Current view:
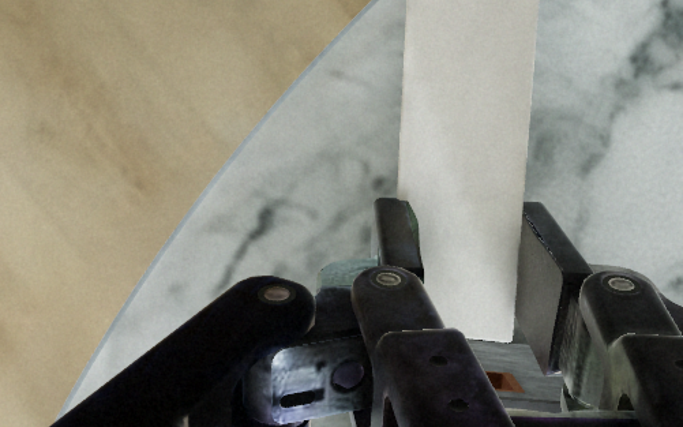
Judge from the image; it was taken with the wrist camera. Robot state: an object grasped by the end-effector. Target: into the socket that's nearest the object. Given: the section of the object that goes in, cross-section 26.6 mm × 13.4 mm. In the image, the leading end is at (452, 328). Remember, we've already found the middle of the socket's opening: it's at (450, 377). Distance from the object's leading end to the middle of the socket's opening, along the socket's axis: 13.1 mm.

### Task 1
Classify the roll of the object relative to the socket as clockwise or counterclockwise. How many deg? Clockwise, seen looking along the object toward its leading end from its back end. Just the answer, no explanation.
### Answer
11° clockwise
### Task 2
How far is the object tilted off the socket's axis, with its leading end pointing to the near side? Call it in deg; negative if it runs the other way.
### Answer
-6
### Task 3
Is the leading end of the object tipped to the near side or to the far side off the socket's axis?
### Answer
far side
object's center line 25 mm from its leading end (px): (459, 219)
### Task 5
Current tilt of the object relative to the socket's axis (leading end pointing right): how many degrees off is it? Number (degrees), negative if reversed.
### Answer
1
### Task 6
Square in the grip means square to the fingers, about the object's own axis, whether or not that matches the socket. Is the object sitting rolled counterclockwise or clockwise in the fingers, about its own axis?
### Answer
clockwise
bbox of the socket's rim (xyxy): [391, 364, 514, 390]
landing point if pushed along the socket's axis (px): (447, 385)
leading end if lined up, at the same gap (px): (455, 322)
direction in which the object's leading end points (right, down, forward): [-0.04, 0.98, 0.17]
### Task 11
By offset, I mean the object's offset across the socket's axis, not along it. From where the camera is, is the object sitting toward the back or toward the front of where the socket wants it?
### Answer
front
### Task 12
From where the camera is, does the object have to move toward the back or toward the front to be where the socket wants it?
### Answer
back
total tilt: 6°
